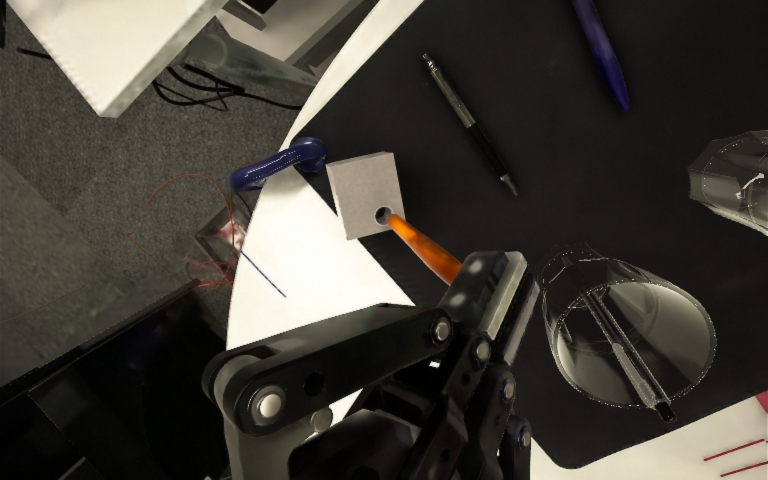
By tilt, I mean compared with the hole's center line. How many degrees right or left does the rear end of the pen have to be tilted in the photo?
2° left.

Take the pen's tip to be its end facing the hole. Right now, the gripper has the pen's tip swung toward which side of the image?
Left

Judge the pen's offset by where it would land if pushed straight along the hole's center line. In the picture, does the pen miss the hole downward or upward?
It misses upward in the picture.

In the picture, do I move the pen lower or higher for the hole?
Move it lower in the picture.

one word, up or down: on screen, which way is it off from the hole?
up

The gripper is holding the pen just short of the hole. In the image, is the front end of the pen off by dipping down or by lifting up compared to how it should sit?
up
